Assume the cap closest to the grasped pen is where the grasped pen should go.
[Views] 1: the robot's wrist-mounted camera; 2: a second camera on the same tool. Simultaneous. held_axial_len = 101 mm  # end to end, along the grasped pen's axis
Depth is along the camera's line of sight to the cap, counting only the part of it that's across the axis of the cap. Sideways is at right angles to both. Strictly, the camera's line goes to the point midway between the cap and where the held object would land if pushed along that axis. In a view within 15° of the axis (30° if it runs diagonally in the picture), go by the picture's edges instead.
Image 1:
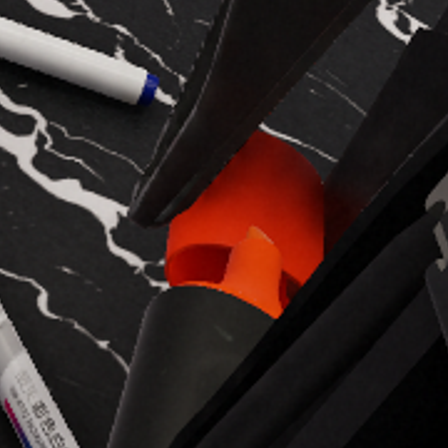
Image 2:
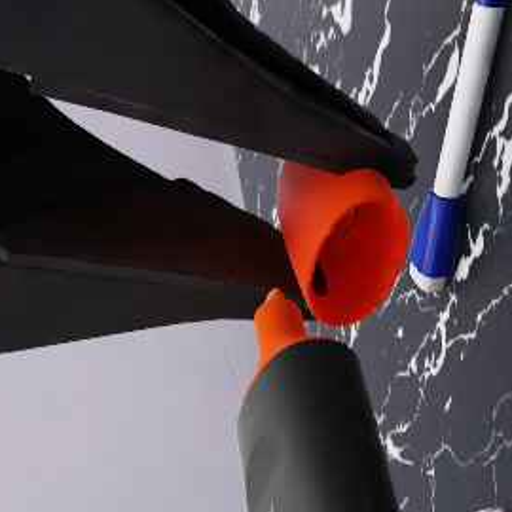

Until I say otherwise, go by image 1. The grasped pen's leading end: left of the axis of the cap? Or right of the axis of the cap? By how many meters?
Right, 0.0018 m
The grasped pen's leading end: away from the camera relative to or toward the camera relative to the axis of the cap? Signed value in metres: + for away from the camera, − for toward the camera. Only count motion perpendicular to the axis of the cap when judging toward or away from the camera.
-0.0157
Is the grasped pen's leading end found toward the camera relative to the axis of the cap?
Yes
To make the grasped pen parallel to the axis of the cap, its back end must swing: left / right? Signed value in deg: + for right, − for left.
3
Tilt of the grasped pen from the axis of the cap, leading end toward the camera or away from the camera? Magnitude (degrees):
Away, 5 degrees
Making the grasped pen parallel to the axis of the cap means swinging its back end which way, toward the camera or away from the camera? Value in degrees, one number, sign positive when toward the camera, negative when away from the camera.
-5
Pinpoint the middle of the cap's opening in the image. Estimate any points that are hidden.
[242, 293]
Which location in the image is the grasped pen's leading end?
[261, 232]
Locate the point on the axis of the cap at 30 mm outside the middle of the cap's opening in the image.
[222, 439]
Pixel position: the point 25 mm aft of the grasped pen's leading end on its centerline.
[238, 340]
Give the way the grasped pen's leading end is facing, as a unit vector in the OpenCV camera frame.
[0.18, -0.50, 0.85]
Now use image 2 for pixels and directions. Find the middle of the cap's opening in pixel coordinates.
[357, 265]
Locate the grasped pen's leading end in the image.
[272, 292]
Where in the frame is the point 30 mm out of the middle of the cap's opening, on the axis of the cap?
[410, 374]
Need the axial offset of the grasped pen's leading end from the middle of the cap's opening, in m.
0.0029 m
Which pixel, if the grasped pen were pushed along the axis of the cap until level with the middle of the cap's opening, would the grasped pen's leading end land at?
[269, 283]
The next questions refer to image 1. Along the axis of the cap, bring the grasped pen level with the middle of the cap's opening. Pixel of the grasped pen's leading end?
[263, 220]
